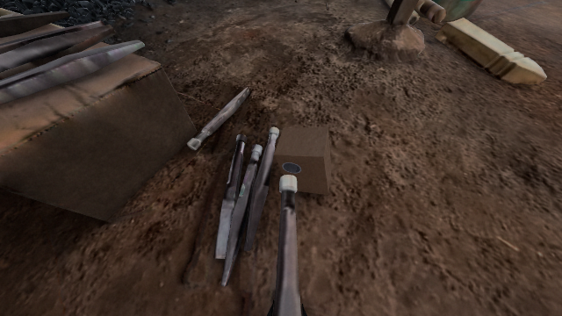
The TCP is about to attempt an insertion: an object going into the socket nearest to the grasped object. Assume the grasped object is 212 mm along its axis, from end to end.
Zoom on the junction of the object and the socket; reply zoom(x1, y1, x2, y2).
zoom(240, 120, 350, 230)
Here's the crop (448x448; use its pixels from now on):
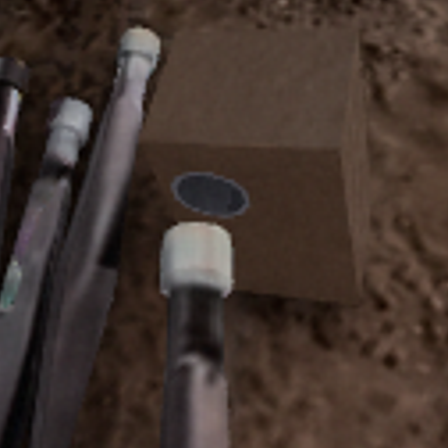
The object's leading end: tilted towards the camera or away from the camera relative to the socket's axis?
away
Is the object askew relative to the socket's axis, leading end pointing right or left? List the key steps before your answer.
Leading end at [196, 237]
50 mm back along its center line: [194, 409]
If it were straight, that would be at [150, 409]
The difference has a component of 42.0 px right
At about 4.05 px/mm, that's 42.0 / 4.05 = 10.4 mm
Its back end leans asin(10.4 / 50) = 12° that way, so its leading end points left
=> left
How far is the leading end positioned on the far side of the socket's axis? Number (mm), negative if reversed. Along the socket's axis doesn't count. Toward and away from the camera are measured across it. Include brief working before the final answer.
Leading end at [196, 237], socket at [210, 195]
Gap along the axis ≈ 22.4 mm
Pushed straight in, it lands at [213, 174]
Its miss has a component of 20.9 px towards the camera
Scale that way ≈ 1.69 px/mm
Offset = 20.9 / 1.69 = 12.4 mm
=> -12.4
